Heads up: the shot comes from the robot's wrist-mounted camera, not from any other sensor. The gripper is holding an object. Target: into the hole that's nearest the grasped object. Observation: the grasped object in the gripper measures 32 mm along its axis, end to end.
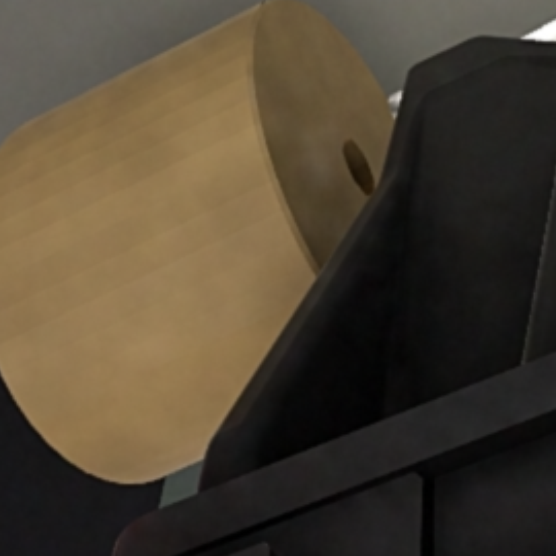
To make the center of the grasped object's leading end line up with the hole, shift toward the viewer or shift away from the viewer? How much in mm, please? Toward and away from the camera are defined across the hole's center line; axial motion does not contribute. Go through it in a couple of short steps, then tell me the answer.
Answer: Leading end at (394, 109), hole at (358, 166)
Gap along the axis ≈ 7.5 mm
Pushed straight in, it lands at (348, 131)
Its miss has a component of 4.4 px away from the viewer
Scale that way ≈ 2.49 px/mm
Offset = 4.4 / 2.49 = 1.8 mm
Final answer: 1.8 mm toward
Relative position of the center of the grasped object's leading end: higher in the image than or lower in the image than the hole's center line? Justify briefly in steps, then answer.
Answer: Leading end at (394, 109), hole at (358, 166)
Gap along the axis ≈ 7.5 mm
Pushed straight in, it lands at (348, 131)
Its miss has a component of 36.6 px toward the top of the picture
Scale that way ≈ 7.2 px/mm
Offset = 36.6 / 7.2 = 5.1 mm
Final answer: Higher
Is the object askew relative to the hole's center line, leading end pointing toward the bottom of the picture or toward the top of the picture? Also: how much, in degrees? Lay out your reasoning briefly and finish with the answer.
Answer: Leading end at (394, 109)
20 mm back along its center line: (518, 51)
If it were straight, that would be at (520, 48)
The difference has a component of 2.2 px toward the bottom of the picture
At about 7.35 px/mm, that's 2.2 / 7.35 = 0.3 mm
Its rear end leans asin(0.3 / 20) = 1° that way, so its leading end points toward the top of the picture
Final answer: 1° up
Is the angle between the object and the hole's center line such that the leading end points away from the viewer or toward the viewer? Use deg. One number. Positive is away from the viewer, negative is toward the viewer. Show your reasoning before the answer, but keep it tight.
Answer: If it were straight, the object would be seen about 73° from end-on
It's seen about 67° from end-on
Its rear end leans 73 - 67 = 6° toward the viewer, so its leading end points away from the viewer
Final answer: 6
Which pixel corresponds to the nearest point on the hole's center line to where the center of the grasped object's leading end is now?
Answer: (405, 144)
